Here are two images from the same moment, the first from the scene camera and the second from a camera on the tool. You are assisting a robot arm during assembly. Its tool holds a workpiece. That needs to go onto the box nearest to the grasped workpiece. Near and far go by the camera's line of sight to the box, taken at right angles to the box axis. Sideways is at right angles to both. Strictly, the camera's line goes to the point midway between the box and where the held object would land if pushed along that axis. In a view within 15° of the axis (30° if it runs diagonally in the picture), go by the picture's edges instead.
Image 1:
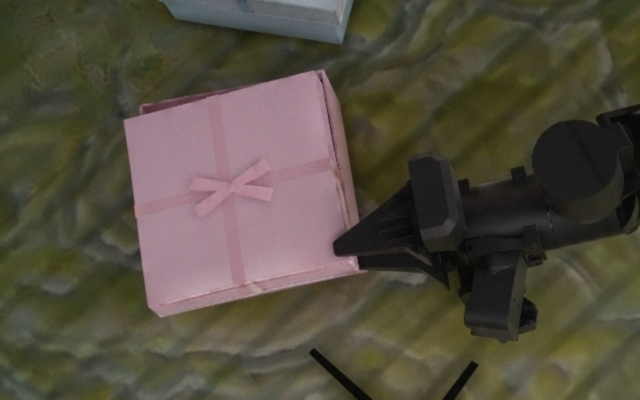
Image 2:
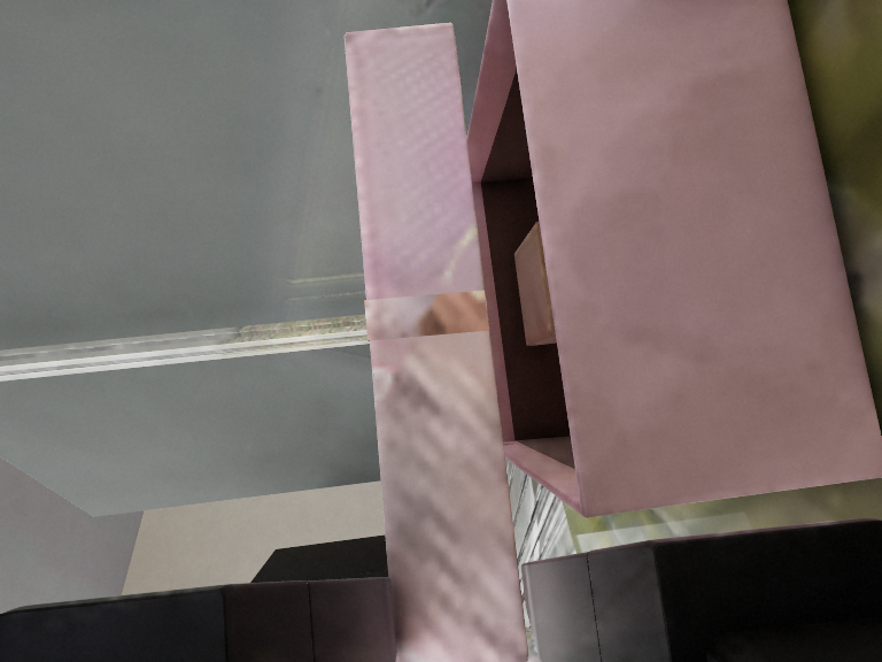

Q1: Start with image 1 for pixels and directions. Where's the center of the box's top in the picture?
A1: [244, 173]
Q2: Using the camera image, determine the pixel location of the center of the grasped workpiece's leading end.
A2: [243, 199]
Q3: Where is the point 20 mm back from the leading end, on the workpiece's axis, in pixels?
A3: [236, 191]
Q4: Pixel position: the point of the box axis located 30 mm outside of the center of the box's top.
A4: [236, 160]
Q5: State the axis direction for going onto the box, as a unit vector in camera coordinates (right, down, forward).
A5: [0.16, 0.31, 0.94]
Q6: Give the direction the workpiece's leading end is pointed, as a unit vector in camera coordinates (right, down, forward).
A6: [0.23, 0.31, 0.92]
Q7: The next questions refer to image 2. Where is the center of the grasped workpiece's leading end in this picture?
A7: [474, 344]
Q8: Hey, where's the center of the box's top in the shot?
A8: [493, 278]
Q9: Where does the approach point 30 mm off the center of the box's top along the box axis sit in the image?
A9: [417, 286]
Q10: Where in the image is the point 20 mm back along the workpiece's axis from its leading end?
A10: [422, 349]
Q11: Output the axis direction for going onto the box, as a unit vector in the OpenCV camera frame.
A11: [0.99, -0.11, 0.06]
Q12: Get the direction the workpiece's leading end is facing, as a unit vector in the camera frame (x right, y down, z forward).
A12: [0.99, -0.11, -0.01]
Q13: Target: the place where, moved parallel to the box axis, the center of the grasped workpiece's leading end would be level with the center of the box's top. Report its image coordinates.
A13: [501, 341]
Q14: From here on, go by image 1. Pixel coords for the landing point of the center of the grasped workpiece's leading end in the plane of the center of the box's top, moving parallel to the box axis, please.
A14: [246, 204]
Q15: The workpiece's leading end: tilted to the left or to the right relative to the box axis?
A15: right
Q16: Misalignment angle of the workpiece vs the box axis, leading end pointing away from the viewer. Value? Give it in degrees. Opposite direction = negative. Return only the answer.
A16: -2
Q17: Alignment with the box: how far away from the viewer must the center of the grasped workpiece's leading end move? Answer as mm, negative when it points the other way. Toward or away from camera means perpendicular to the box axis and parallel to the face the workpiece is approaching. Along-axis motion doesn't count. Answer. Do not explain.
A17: +22.3
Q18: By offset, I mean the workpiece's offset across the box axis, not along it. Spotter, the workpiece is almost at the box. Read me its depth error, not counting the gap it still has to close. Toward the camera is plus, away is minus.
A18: +22.3 mm
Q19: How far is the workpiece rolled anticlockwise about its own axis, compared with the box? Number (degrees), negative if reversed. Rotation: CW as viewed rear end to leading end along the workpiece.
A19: +1
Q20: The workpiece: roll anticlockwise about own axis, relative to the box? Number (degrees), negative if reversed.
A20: +1
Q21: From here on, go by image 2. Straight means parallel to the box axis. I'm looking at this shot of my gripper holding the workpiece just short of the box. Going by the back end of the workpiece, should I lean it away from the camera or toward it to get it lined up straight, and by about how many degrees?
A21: Toward the camera, 4°
